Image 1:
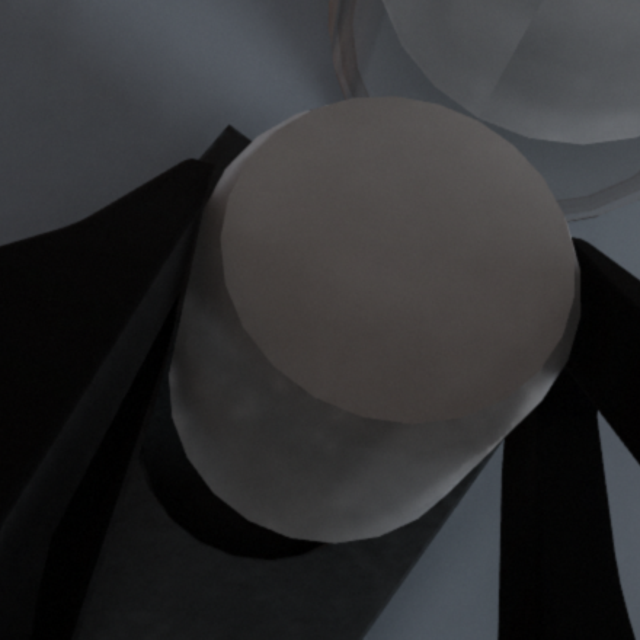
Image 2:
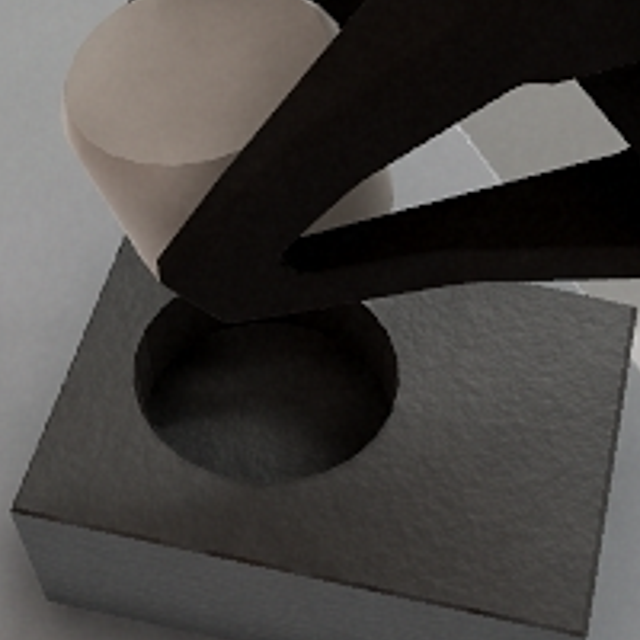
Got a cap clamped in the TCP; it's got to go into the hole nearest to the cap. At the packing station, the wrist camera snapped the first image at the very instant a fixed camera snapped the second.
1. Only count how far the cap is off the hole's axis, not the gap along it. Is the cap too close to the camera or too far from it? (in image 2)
Too far

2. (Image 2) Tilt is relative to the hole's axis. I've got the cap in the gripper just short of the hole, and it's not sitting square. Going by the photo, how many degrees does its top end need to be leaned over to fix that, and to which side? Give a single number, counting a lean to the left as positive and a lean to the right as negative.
-14.6°

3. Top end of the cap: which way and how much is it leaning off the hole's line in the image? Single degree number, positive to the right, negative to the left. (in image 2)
-14.6°
